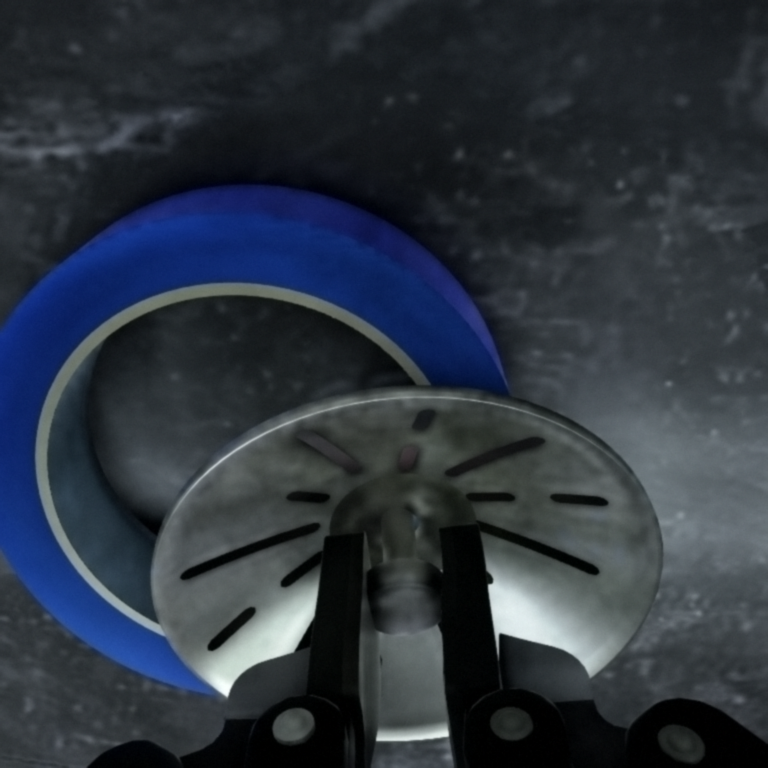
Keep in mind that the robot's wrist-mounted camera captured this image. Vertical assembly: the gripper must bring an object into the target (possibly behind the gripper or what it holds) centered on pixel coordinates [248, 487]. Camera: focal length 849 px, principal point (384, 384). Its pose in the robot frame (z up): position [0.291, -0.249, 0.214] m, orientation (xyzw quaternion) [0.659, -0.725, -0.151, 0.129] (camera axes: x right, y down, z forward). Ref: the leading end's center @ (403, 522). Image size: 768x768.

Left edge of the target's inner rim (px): (45, 459)
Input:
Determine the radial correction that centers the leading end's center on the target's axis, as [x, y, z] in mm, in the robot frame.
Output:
[6.3, 28.8, 0.0]
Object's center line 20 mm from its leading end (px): (410, 608)
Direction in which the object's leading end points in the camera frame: [-0.04, -0.58, 0.81]
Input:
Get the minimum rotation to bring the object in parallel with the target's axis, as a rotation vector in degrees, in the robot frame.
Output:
[-2, 13, 0]
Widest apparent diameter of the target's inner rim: 406 px
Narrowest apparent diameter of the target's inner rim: 347 px
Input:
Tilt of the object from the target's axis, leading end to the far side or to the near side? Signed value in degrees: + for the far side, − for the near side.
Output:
-12
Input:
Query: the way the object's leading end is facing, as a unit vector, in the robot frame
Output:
[0.22, 0.03, -0.97]
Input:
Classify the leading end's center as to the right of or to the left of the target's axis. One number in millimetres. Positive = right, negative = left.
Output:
29.5
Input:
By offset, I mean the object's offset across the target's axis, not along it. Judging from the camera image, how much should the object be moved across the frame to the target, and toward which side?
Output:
29.5 mm toward the left
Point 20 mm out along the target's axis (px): (230, 547)
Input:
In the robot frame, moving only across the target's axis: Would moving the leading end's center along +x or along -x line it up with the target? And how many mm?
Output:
+x, 6.3 mm
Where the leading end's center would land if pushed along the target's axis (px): (403, 504)
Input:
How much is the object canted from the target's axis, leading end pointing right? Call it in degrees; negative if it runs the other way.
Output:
-5
